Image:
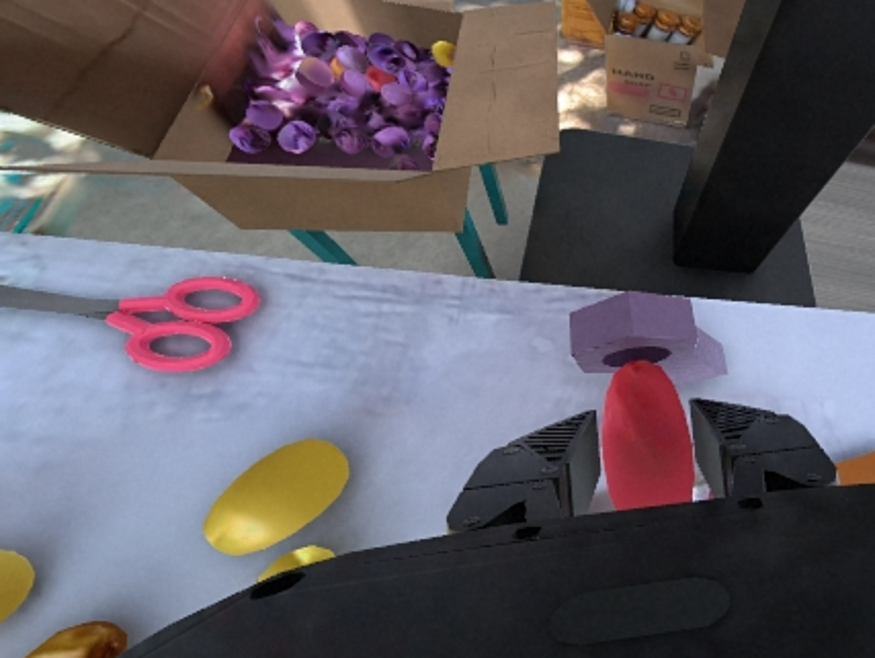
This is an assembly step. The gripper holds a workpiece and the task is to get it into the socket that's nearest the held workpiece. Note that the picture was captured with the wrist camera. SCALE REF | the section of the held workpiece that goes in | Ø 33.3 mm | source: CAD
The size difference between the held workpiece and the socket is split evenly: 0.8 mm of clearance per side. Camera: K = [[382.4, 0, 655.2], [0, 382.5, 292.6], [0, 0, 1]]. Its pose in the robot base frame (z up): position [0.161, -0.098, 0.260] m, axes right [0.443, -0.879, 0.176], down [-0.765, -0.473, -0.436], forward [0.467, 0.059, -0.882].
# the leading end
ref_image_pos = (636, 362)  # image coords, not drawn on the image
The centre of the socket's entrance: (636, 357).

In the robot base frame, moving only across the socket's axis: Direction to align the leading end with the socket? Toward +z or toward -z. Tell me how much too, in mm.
Hard to tell from this view: probably between 13 mm -z and 0 mm. A closer look or another angle would help.
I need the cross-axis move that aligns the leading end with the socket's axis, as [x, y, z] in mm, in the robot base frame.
[0.7, -1.0, -5.9]
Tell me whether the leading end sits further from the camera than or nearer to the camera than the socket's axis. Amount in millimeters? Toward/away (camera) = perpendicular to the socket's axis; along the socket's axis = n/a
Hard to tell from this view: probably between 9 mm nearer and 7 mm further. A closer look or another angle would help.
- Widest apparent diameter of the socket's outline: 71 px
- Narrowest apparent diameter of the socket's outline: 19 px
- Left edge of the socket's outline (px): (601, 362)
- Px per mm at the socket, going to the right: 2.0
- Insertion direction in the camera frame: [-0.13, -0.90, 0.42]
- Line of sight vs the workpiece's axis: 75°
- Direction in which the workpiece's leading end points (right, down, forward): [-0.14, -0.89, 0.42]
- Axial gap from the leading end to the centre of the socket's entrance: 4 mm
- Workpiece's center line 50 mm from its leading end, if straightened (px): (650, 478)
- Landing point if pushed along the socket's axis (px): (635, 354)
